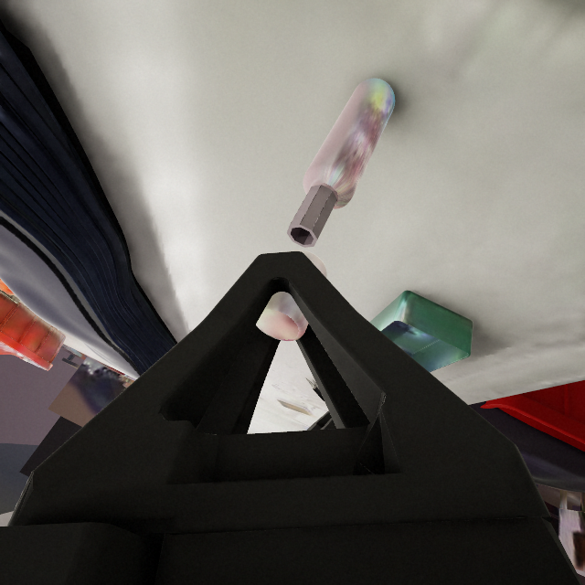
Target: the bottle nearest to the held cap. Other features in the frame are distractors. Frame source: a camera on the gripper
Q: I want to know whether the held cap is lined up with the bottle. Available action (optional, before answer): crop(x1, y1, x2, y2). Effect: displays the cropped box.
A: crop(240, 200, 450, 410)
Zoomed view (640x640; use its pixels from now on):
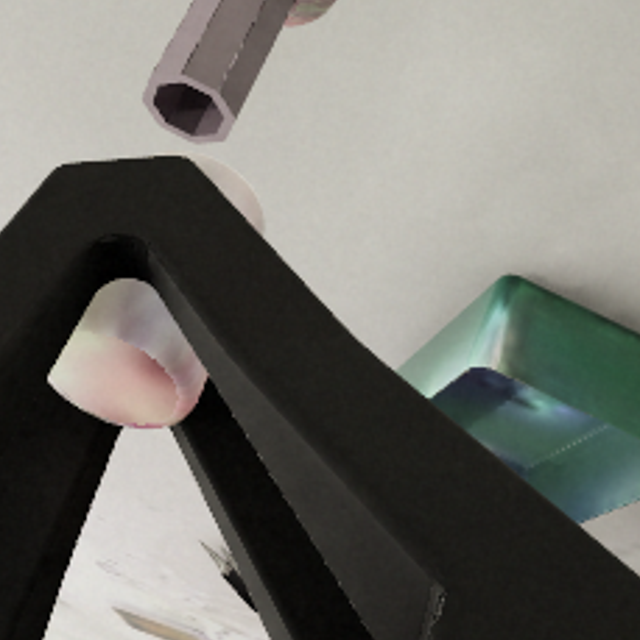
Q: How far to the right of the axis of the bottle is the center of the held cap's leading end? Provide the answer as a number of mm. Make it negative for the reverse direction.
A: 6.0
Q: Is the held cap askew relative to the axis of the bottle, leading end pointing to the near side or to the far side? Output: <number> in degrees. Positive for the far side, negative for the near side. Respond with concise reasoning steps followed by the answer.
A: If it were straight, the held cap would be seen about 57° from end-on
It's seen about 46° from end-on
Its tail end leans 57 - 46 = 11° to the near side, so its leading end points to the far side
=> 11
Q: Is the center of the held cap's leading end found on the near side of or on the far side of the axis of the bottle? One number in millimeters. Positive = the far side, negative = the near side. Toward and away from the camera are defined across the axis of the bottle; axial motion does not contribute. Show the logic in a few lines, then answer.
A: Leading end at [195, 205], bottle at [188, 110]
Gap along the axis ≈ 16.6 mm
Pushed straight on, it lands at [247, 100]
Its miss has a component of 35.8 px to the near side
Scale that way ≈ 5.09 px/mm
Offset = 35.8 / 5.09 = 7.0 mm
=> -7.0
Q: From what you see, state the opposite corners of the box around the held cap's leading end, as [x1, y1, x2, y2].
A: [126, 145, 268, 259]
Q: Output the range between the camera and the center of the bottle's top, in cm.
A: 13.0 cm
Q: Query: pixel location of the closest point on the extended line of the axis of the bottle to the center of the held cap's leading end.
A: [134, 210]
